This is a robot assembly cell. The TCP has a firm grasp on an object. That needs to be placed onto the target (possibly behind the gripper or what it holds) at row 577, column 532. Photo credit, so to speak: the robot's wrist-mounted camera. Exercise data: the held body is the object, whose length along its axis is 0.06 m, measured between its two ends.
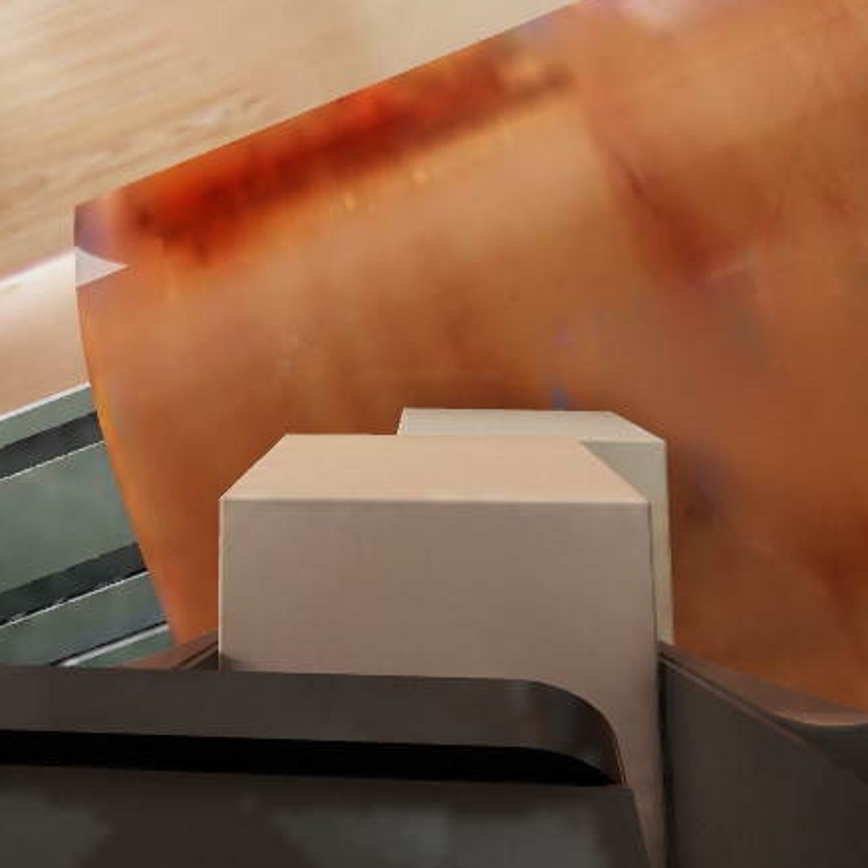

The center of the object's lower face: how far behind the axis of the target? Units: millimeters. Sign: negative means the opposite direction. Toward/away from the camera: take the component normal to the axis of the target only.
-7
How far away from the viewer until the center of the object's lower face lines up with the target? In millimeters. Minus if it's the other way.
+7
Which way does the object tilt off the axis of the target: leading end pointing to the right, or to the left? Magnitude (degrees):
0.4 degrees left
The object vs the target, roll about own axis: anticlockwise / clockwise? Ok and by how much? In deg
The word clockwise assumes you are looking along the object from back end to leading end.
0.7 degrees anticlockwise
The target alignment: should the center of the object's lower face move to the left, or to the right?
Right
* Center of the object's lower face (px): (430, 584)
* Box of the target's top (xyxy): [395, 434, 679, 730]
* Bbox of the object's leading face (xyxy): [284, 433, 585, 746]
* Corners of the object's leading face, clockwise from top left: (285, 433), (573, 435), (585, 746), (284, 736)
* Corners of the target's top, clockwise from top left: (395, 434), (668, 439), (679, 730), (395, 716)
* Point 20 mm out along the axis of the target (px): (544, 608)
